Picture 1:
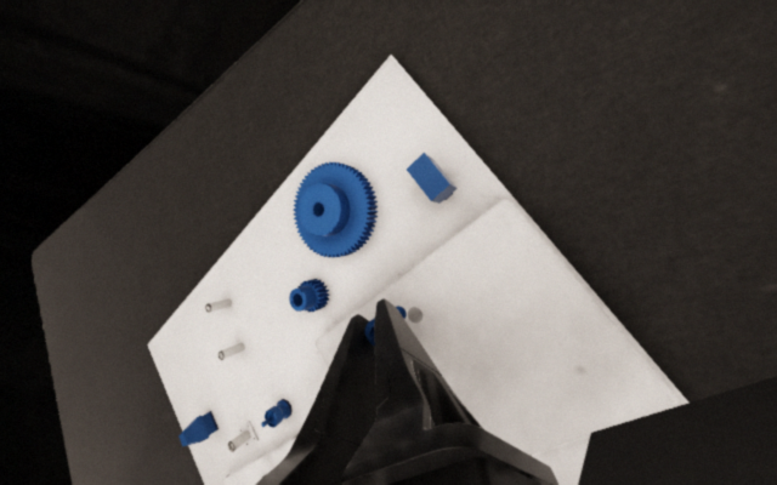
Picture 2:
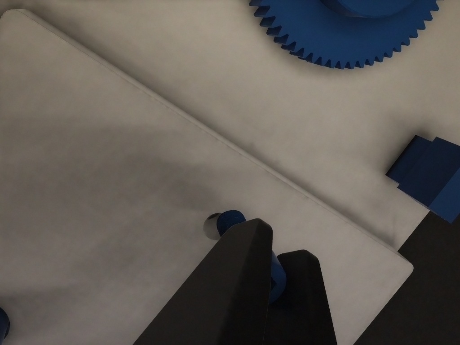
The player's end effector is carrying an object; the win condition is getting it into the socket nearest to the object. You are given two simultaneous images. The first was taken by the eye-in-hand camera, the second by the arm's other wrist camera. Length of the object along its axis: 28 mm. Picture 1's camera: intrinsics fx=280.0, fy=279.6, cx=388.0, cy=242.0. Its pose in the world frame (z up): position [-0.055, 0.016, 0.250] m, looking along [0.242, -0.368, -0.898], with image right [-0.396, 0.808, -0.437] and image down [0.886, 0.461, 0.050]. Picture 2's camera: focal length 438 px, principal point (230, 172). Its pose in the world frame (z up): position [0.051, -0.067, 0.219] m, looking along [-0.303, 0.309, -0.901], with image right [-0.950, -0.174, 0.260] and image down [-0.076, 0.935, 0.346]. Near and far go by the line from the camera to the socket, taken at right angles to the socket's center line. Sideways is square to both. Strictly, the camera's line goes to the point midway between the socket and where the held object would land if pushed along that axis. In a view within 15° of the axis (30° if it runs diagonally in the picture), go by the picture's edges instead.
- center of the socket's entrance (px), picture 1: (415, 315)
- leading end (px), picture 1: (399, 313)
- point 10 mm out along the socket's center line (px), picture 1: (408, 320)
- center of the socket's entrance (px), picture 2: (218, 226)
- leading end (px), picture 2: (230, 221)
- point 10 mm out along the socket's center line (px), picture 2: (226, 243)
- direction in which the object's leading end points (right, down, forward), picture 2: [-0.23, -0.41, 0.88]
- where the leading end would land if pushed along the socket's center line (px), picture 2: (222, 207)
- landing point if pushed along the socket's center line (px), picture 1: (405, 308)
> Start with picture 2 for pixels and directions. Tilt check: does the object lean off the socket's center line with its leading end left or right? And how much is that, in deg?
3° right
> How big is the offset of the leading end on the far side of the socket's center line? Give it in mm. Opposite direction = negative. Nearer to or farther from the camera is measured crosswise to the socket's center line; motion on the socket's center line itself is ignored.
-5
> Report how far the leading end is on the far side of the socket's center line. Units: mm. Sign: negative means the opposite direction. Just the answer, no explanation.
-5
